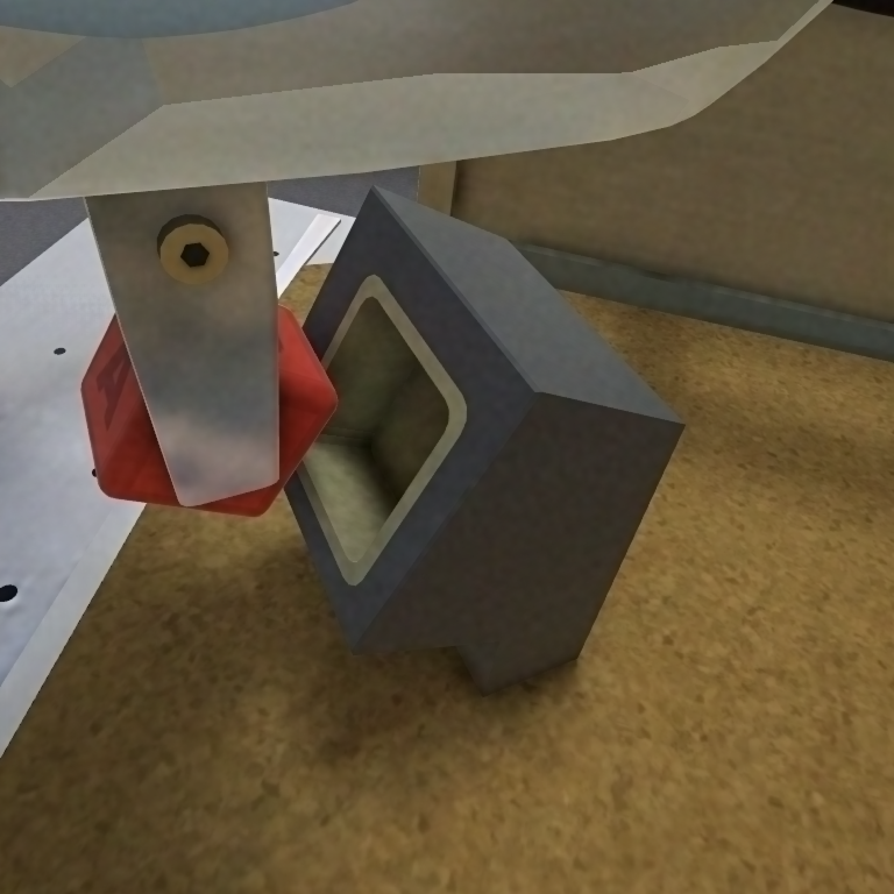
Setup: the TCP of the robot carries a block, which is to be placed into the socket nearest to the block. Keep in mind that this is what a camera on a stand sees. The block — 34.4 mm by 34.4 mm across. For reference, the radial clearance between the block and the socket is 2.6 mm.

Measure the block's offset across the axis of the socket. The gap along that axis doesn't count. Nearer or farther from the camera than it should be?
farther

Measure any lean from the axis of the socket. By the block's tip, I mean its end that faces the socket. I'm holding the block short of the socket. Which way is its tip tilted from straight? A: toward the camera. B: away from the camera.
B

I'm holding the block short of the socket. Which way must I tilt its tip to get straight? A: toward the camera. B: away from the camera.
A

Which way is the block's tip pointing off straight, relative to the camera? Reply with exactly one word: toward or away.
away

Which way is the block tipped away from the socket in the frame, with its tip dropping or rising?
dropping

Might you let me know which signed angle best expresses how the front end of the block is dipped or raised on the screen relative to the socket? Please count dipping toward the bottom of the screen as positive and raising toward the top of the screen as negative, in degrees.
+5°

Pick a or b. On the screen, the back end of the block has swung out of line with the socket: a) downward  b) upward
b
